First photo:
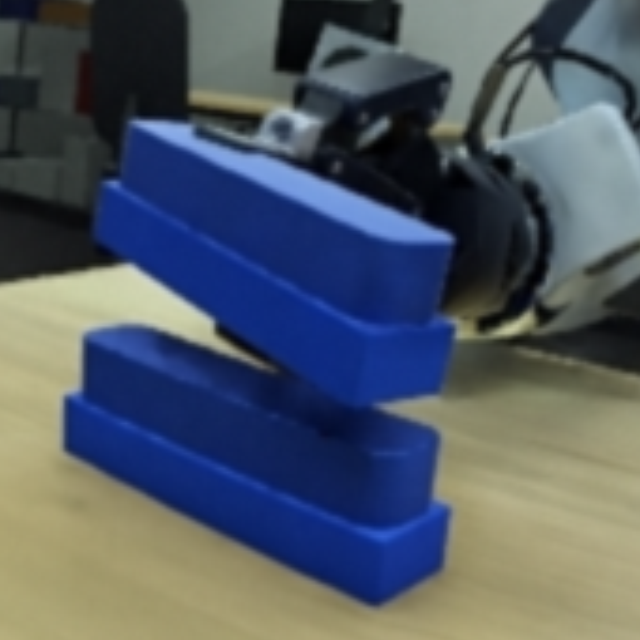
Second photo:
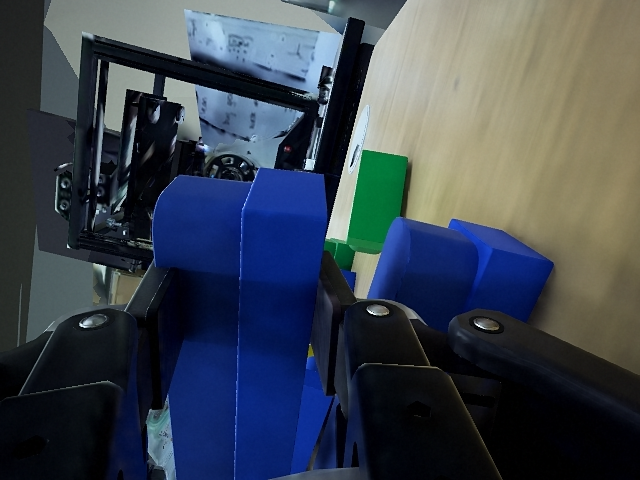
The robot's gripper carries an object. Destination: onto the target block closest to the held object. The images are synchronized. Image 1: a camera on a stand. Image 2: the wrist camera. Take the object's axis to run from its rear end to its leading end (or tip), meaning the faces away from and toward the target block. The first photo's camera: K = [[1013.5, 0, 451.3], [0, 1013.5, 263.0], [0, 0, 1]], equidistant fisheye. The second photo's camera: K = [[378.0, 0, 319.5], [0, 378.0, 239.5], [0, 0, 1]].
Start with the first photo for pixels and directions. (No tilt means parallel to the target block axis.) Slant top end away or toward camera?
away
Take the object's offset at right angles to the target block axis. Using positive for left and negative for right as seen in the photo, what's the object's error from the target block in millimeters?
+1 mm
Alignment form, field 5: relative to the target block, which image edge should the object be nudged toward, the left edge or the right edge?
Right edge
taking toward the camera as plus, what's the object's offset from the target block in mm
-7 mm
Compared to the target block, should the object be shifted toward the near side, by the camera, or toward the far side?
Toward the near side, 7 mm.
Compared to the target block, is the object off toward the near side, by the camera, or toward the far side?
Toward the far side, 7 mm.
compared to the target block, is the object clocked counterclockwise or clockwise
clockwise
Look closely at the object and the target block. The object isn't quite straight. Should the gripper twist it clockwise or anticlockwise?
anticlockwise
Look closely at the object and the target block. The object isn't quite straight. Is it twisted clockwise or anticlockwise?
clockwise
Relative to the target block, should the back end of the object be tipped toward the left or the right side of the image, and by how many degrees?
Toward the left side, 5.7 degrees
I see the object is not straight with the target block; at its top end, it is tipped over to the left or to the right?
It is tipped to the right.
